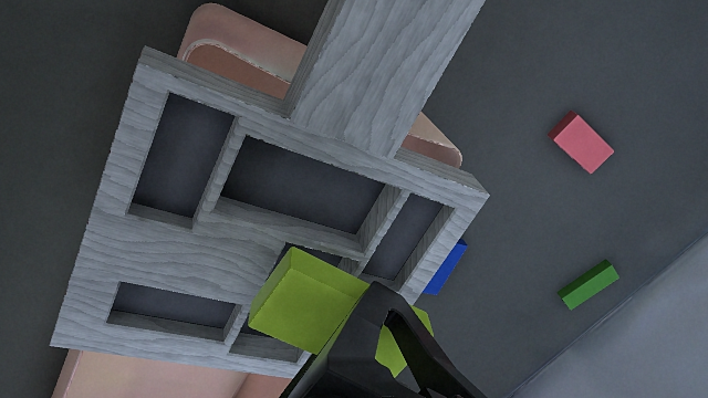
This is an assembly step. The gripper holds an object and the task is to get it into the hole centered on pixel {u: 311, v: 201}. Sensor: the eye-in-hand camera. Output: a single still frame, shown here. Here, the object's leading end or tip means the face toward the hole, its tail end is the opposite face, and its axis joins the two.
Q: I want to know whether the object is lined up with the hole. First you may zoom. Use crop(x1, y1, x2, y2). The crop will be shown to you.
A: crop(130, 48, 480, 398)
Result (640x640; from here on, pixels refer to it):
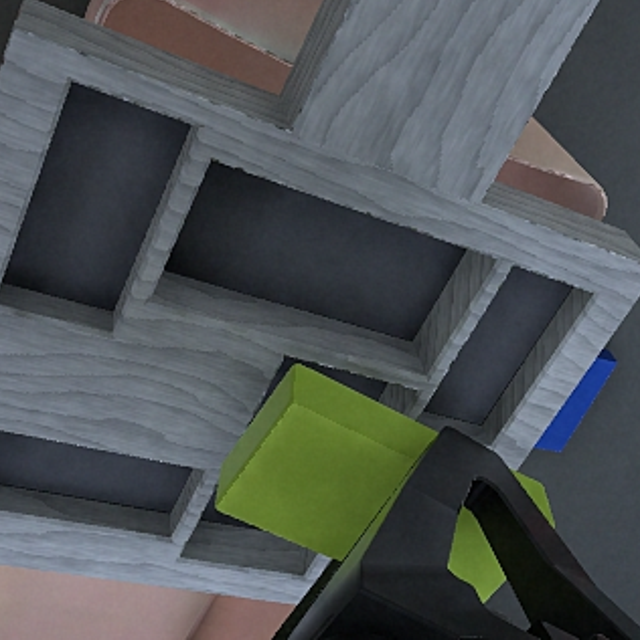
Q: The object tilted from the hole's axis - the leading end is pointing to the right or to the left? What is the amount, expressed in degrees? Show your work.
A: Leading end at (386, 473)
10 mm back along its center line: (388, 508)
If it were straight, that would be at (397, 511)
The difference has a component of 7.5 px to the left
At about 5.32 px/mm, that's 7.5 / 5.32 = 1.4 mm
Its tail end leans asin(1.4 / 10) = 8° that way, so its leading end points to the right
Answer: 8 degrees right
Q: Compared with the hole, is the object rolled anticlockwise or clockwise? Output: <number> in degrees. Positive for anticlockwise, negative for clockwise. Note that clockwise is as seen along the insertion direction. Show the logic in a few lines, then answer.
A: Across its leading end, its midline runs from (256, 412) to (503, 528)
Matched to the hole, that would run from (248, 425) to (511, 517)
So it's rolled about 7° clockwise
Answer: -7
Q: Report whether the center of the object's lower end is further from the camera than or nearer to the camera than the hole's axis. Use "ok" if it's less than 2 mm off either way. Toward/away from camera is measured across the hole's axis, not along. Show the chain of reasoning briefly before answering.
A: Leading end at (386, 473), hole at (331, 281)
Gap along the axis ≈ 19.9 mm
Pushed straight in, it lands at (366, 408)
Its miss has a component of 130.8 px further from the camera
Scale that way ≈ 3.81 px/mm
Offset = 130.8 / 3.81 = 34.3 mm
Answer: Further
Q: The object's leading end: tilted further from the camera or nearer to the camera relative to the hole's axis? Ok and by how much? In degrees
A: 6 degrees further
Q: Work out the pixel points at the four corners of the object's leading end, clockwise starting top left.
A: (295, 358), (545, 482), (463, 571), (219, 464)
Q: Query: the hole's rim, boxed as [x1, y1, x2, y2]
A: [147, 157, 501, 380]
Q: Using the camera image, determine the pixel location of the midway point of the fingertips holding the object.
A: (421, 503)
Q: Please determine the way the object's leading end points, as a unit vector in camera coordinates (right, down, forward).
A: [-0.07, -0.48, 0.87]
